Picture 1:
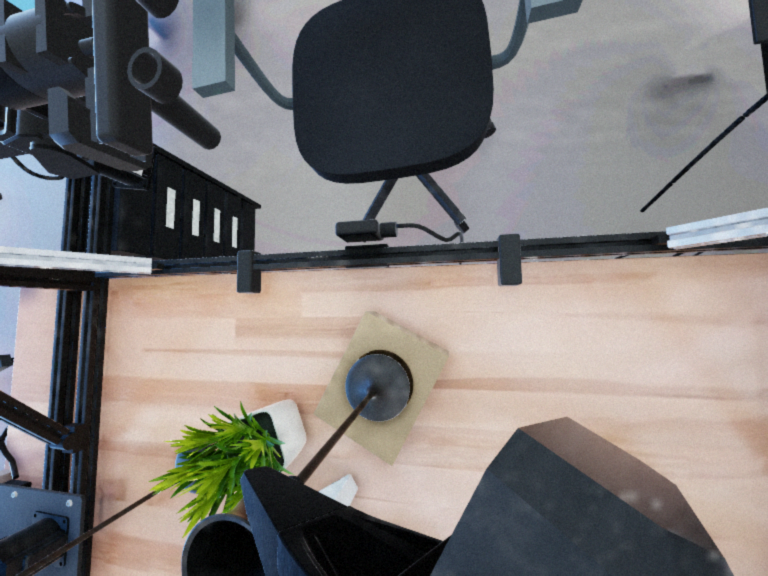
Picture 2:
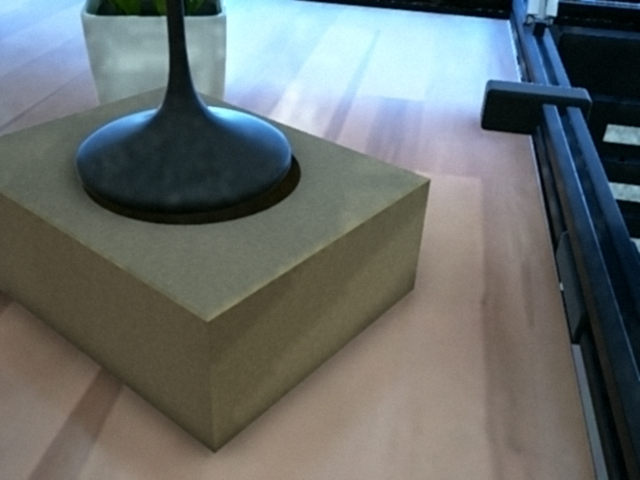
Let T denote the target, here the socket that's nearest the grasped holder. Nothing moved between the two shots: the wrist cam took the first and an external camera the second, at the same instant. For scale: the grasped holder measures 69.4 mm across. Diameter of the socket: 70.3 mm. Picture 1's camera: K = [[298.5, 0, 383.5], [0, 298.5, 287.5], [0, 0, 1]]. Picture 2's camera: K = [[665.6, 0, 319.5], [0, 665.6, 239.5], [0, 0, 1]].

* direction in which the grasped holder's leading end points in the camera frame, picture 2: [-0.04, 0.83, 0.55]
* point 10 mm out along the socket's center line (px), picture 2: [192, 141]
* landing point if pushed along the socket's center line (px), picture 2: [186, 164]

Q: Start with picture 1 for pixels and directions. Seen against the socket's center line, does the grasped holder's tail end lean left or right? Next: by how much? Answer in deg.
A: 1° right
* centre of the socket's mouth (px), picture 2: [194, 169]
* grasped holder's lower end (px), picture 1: [377, 386]
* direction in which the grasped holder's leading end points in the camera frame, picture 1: [0.18, 0.07, 0.98]

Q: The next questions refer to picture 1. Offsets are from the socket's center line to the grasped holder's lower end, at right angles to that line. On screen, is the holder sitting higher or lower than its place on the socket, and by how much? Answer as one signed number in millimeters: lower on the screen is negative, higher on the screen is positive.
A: -3.7 mm
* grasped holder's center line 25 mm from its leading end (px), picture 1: [372, 393]
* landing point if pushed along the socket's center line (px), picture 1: [377, 386]
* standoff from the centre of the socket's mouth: 1.0 mm
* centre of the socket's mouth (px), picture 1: [380, 383]
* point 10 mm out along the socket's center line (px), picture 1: [378, 385]
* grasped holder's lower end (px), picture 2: [186, 161]
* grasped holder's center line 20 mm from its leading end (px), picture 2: [182, 104]

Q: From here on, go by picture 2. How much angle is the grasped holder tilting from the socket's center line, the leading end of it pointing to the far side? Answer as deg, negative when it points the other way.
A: +1
